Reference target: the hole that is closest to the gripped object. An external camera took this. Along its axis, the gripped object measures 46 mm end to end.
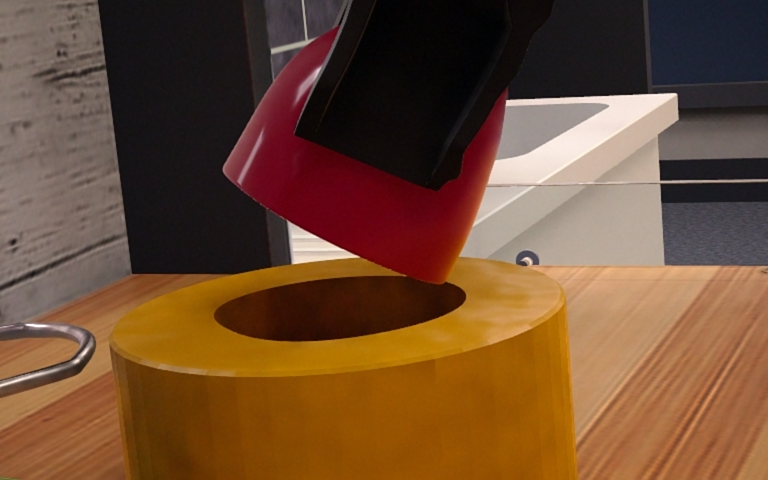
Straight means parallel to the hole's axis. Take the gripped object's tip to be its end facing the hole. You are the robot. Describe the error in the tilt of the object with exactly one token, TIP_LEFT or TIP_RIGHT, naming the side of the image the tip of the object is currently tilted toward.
TIP_LEFT
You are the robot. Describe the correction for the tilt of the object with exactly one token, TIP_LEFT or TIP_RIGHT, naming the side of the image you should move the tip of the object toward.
TIP_RIGHT
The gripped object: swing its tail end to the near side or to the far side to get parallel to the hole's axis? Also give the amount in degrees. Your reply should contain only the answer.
Near side, 2.6°
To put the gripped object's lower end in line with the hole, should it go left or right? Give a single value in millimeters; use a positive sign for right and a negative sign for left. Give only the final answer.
0
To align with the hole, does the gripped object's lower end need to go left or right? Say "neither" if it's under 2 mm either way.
neither
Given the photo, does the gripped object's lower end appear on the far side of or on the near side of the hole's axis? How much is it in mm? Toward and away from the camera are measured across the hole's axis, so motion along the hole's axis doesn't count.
0 mm
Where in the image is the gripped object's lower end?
(331, 225)
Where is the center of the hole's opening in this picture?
(337, 305)
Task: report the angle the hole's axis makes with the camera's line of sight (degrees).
76.2°
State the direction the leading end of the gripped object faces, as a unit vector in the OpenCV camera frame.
[-0.45, 0.89, 0.11]
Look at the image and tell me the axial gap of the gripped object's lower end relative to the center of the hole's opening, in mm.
14 mm
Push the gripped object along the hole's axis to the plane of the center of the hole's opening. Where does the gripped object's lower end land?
(338, 305)
